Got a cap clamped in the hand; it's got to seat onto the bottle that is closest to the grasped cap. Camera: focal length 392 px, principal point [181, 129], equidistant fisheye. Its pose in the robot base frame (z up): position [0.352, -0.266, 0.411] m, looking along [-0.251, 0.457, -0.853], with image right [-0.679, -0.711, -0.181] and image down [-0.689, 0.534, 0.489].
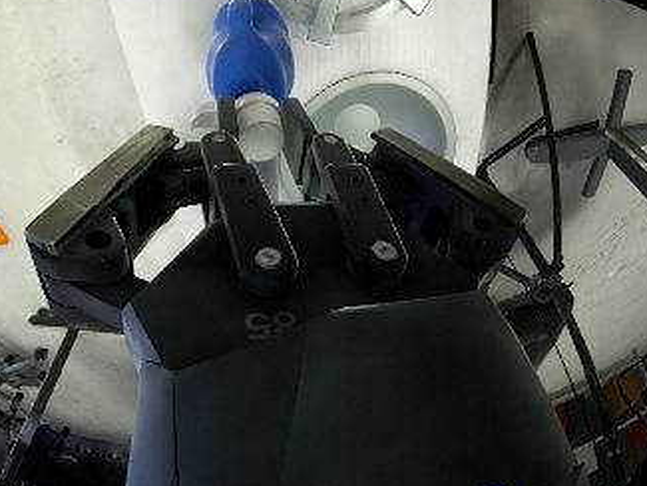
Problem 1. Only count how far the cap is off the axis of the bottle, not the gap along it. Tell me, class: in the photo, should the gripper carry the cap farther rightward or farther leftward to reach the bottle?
It should carry it farther leftward.
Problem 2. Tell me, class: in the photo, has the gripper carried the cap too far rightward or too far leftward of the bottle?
It has carried it too far rightward.
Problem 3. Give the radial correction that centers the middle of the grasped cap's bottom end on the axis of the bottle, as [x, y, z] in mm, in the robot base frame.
[1.6, 2.8, 0.0]
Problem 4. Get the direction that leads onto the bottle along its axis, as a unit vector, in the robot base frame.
[0.00, 0.00, -1.00]
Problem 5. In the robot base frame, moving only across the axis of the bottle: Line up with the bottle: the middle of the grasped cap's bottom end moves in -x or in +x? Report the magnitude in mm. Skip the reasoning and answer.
+x, 2 mm
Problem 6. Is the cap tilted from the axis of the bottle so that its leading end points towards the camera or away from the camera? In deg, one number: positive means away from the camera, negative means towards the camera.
2
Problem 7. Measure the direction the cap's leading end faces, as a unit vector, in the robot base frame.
[0.06, 0.13, -0.99]
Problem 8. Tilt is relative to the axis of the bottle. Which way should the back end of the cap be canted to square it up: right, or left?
It should be canted left.
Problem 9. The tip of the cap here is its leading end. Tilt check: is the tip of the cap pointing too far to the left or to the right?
left
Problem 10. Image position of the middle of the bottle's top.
[248, 104]
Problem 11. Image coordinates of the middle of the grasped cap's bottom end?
[254, 117]
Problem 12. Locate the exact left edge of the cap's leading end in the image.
[227, 117]
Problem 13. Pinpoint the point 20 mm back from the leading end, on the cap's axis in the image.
[260, 137]
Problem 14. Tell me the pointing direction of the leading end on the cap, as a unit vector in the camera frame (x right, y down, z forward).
[0.05, -0.46, 0.89]
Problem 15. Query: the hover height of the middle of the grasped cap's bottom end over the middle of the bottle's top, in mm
14 mm
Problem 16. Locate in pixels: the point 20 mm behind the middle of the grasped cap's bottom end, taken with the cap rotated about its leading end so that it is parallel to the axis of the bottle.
[253, 139]
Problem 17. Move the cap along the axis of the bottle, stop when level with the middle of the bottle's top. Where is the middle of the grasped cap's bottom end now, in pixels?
[255, 103]
